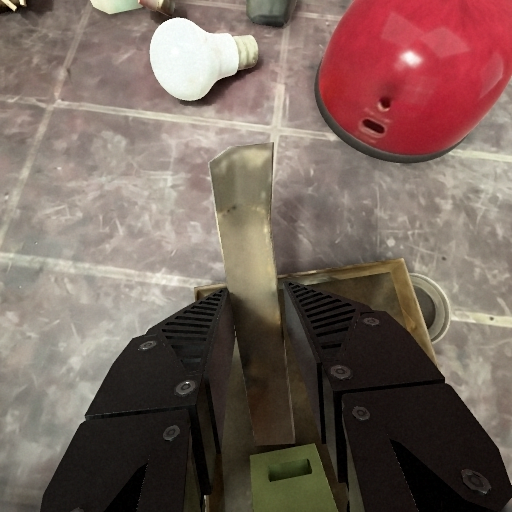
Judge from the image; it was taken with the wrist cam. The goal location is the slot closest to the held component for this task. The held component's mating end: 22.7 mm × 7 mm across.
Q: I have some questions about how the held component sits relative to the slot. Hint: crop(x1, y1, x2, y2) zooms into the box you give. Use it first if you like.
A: crop(160, 282, 390, 512)
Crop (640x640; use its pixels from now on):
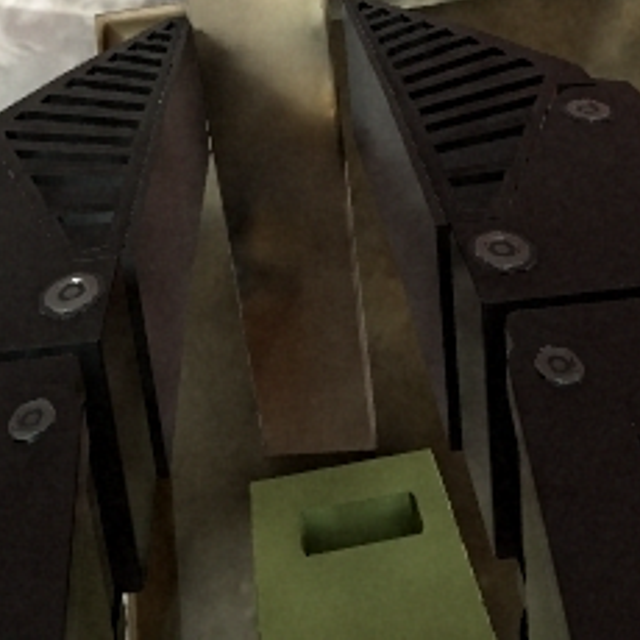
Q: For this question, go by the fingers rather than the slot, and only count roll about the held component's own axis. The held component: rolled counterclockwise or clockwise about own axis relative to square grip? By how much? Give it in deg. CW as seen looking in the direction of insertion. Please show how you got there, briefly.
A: Across its leading end, its midline runs from (266, 442) to (376, 440)
Square in the fingers, that would run from (266, 448) to (375, 434)
So it's rolled about 7° clockwise
Final answer: clockwise, 7 degrees
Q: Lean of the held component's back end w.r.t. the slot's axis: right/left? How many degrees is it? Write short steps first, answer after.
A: Leading end at (321, 441)
50 mm back along its center line: (289, 213)
If it were straight, that would be at (288, 213)
The difference has a component of 1.1 px right
At about 5.39 px/mm, that's 1.1 / 5.39 = 0.2 mm
Its back end leans asin(0.2 / 50) = 0° that way
Final answer: 0 degrees
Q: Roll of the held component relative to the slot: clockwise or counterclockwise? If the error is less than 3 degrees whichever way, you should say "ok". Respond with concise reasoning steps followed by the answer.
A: Across its leading end, its midline runs from (266, 442) to (376, 440)
Matched to the slot, that would run from (266, 451) to (375, 431)
So it's rolled about 11° clockwise
Final answer: clockwise
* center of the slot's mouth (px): (360, 522)
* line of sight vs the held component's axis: 44 degrees
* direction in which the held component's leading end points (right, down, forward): [0.13, 0.98, 0.18]
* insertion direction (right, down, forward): [0.13, 0.98, 0.18]
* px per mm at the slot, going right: 4.9
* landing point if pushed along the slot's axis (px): (332, 523)
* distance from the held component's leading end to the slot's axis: 5.5 mm
